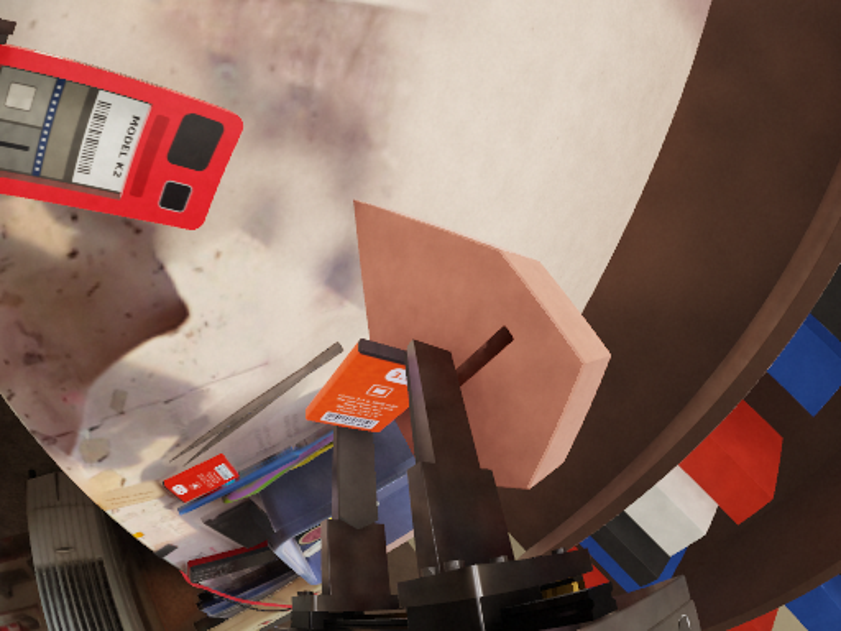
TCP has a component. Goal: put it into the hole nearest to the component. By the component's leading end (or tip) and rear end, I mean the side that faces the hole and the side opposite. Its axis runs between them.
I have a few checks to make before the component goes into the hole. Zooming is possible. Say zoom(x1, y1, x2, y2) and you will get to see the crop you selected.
zoom(310, 260, 570, 520)
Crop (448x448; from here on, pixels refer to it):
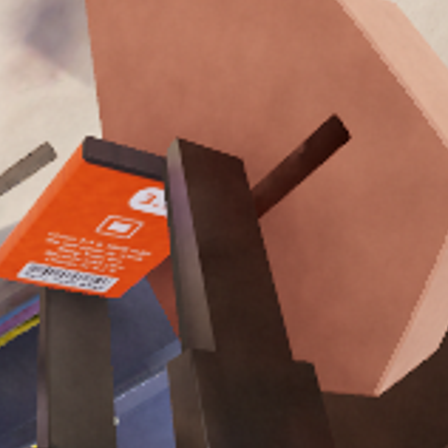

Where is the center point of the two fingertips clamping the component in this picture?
(128, 234)

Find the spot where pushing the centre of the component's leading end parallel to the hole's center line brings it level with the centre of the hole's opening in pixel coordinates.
(184, 241)

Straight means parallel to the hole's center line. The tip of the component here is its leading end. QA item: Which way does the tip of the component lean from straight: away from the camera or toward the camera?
The tip leans 12.4° toward the camera.

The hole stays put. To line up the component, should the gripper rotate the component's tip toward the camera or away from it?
Rotate the tip 12.4° away from the camera.

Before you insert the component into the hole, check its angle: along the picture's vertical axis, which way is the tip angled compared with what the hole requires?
Down

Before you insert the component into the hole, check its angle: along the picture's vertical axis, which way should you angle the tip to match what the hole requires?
Up

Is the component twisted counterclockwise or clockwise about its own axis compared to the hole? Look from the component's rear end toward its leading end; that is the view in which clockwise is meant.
clockwise

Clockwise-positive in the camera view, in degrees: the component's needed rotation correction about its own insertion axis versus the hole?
-3.1°

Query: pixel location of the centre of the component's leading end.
(170, 244)

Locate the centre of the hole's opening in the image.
(257, 201)

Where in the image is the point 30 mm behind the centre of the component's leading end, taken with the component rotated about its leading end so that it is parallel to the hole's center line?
(65, 264)

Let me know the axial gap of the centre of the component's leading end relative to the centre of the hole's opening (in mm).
4.6 mm

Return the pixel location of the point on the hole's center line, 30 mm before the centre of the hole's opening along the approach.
(156, 219)

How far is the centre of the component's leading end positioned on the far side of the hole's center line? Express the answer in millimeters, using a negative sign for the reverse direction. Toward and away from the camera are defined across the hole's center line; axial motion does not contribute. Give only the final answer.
23.4

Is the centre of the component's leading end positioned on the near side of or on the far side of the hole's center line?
far side
